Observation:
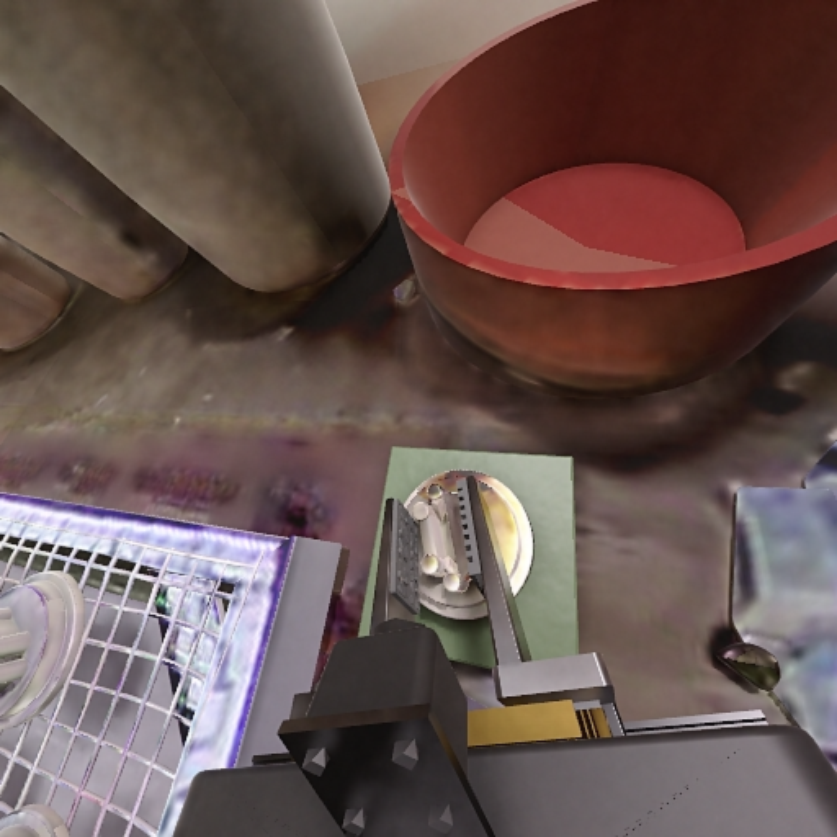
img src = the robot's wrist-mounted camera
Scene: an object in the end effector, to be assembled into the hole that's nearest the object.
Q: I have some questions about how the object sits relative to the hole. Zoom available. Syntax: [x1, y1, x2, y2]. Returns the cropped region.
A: [330, 420, 610, 700]
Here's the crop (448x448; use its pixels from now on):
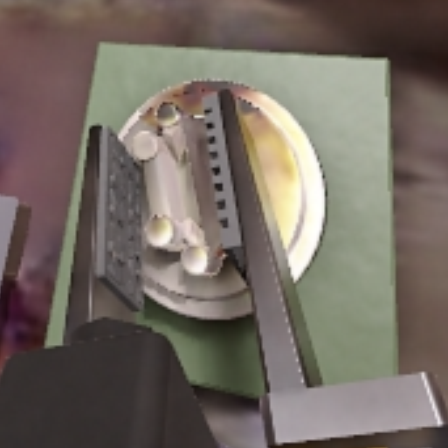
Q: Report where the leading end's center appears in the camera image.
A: (209, 190)
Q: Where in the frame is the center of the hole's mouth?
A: (214, 191)
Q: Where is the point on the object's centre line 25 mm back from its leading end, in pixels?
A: (187, 180)
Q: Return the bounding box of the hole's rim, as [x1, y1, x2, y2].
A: [111, 86, 327, 315]
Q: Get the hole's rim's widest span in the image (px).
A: 230 px
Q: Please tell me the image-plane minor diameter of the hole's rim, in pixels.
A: 214 px
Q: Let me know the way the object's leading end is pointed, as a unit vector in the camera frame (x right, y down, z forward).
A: [0.34, 0.41, 0.85]
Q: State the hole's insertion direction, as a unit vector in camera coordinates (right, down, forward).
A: [0.25, 0.40, 0.88]
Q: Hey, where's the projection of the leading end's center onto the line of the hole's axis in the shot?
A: (208, 187)
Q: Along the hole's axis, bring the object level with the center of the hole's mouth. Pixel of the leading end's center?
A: (215, 194)
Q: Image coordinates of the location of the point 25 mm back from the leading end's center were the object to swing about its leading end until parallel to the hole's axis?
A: (195, 182)
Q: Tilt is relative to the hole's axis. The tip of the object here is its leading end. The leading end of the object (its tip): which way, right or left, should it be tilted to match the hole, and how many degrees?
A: Left, 5°
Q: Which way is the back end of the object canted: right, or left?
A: It's canted left.
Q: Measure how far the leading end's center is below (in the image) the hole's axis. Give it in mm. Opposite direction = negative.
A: 1.0
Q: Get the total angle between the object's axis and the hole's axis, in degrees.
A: 5°
